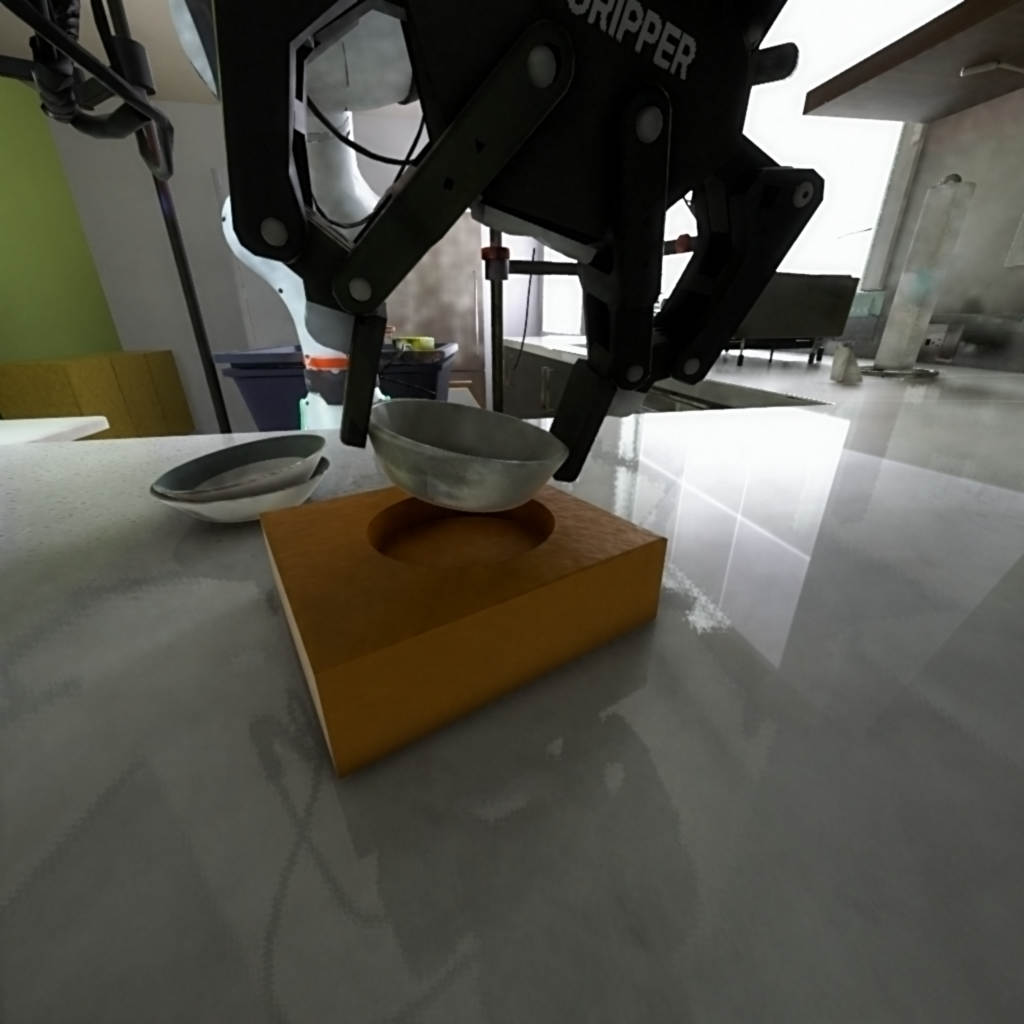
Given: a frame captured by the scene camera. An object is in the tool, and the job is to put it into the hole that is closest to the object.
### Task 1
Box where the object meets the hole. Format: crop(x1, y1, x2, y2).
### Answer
crop(260, 350, 670, 760)
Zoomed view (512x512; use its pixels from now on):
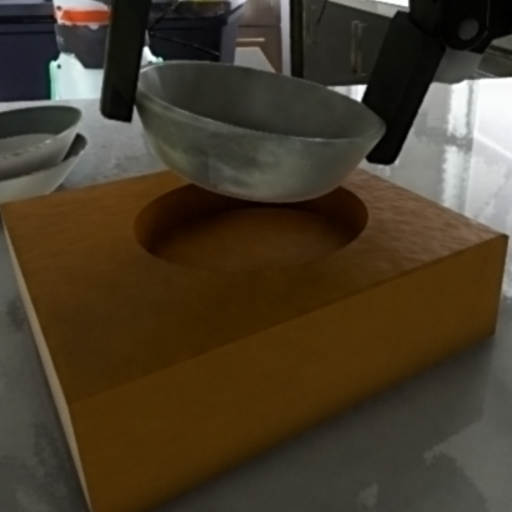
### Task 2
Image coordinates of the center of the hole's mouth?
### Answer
(253, 213)
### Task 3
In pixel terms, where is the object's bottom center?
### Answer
(247, 171)
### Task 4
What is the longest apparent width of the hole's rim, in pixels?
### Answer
236
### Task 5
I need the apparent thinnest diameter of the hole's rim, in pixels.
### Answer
97
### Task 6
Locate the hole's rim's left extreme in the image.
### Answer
(134, 219)
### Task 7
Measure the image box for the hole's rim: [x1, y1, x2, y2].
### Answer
[132, 173, 367, 271]
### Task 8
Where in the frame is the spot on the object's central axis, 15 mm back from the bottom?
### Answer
(257, 121)
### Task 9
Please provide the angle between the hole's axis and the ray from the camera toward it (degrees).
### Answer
66
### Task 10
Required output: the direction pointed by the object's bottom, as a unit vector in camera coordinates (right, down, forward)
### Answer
[-0.22, 0.89, 0.39]
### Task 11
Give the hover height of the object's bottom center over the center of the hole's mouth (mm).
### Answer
13.3
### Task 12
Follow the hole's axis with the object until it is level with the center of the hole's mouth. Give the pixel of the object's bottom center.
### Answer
(250, 213)
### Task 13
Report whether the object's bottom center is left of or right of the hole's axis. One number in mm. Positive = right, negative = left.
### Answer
-0.9
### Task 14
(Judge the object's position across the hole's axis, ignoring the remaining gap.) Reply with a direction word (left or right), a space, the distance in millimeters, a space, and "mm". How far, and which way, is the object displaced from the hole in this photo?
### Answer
left 0.9 mm
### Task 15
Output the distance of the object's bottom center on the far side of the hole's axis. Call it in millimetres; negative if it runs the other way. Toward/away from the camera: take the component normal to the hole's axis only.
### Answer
-0.4
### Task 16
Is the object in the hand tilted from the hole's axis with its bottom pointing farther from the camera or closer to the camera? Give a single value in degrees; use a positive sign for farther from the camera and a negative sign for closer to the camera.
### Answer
2
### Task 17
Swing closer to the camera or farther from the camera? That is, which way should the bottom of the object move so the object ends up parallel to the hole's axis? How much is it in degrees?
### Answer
2° closer
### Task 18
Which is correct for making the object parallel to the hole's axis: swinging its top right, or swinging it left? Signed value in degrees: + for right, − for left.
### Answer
-13
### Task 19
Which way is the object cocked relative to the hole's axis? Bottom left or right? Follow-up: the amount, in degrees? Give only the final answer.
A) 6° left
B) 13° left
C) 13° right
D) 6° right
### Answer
B
